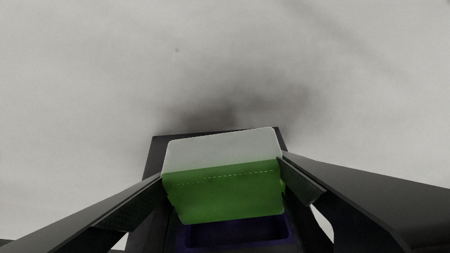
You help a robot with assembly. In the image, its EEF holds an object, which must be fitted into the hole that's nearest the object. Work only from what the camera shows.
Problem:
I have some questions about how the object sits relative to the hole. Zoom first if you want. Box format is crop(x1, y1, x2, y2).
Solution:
crop(110, 43, 320, 253)
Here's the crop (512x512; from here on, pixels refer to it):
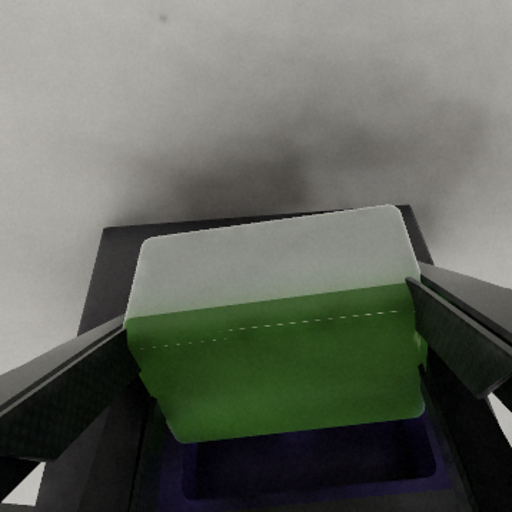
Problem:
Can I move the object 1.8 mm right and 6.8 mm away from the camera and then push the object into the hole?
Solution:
Not yet. That move goes the wrong way. Swing the object's rear end 6.9° right, pivoting on its leading end. Turn it 2.3° counterclockwise, as seen from its rear end. Move the object 1.8 mm right and 6.8 mm toward the camera. Then guide it straight in.
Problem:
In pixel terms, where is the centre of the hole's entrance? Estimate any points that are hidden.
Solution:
[303, 423]
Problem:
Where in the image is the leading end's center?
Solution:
[295, 378]
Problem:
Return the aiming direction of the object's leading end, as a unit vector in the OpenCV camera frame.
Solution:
[0.15, 0.76, 0.64]
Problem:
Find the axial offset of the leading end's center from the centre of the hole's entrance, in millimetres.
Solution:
7.6 mm
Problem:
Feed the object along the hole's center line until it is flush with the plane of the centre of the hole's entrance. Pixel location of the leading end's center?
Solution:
[295, 395]
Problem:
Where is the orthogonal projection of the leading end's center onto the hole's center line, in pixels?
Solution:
[304, 406]
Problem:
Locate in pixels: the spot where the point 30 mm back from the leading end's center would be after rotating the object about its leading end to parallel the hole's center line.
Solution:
[294, 292]
